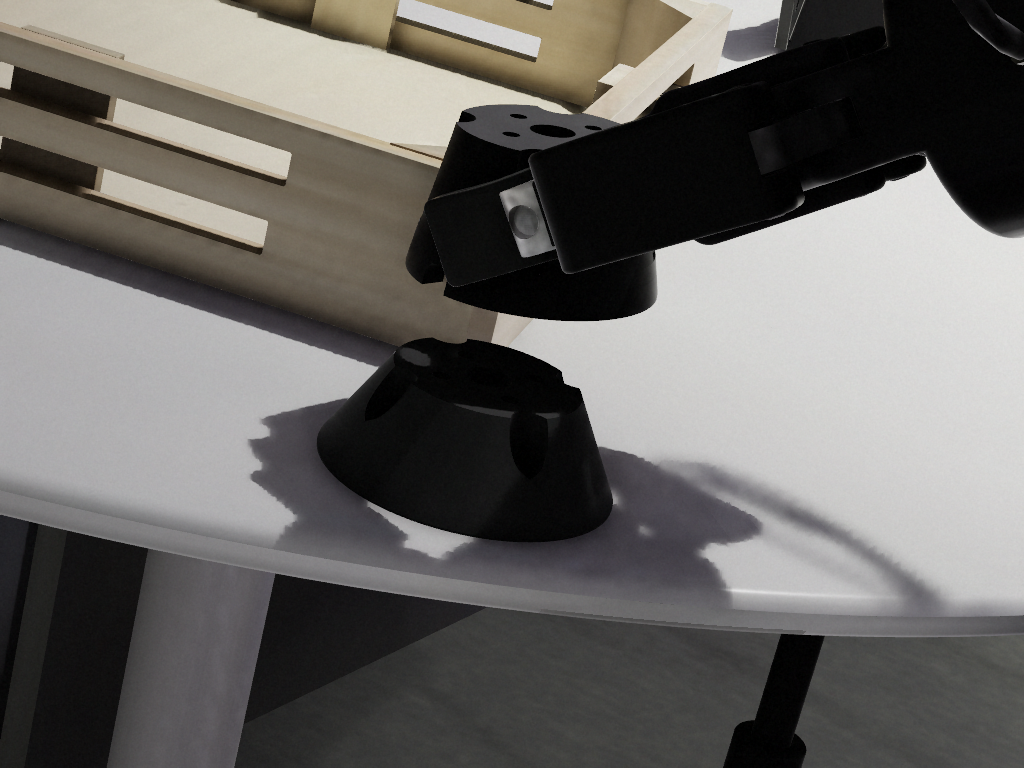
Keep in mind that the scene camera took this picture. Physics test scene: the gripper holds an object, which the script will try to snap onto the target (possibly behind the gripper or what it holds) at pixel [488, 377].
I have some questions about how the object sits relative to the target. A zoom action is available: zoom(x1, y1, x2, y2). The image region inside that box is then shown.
zoom(220, 60, 720, 560)
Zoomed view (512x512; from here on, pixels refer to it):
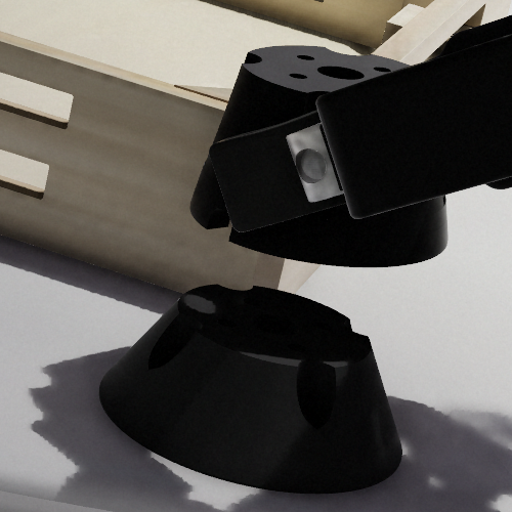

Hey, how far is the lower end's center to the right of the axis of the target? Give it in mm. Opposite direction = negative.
4.4

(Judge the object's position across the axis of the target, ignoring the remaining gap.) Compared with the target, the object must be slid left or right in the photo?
Left

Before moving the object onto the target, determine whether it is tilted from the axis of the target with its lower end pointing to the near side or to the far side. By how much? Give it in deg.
Near side, 1°

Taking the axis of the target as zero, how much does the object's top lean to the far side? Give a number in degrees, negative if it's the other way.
1

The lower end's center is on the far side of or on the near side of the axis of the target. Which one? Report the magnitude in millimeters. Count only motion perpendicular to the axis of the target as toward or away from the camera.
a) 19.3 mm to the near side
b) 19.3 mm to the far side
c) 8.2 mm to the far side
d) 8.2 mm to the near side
b

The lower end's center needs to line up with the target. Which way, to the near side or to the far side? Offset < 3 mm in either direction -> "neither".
Near side
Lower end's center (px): (319, 222)
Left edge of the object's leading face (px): (190, 203)
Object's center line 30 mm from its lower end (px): (336, 102)
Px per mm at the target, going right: 4.2
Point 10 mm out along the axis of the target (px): (284, 286)
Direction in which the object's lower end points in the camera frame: [-0.13, 0.93, 0.34]
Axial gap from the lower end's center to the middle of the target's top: 20.8 mm
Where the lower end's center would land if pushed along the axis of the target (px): (299, 301)
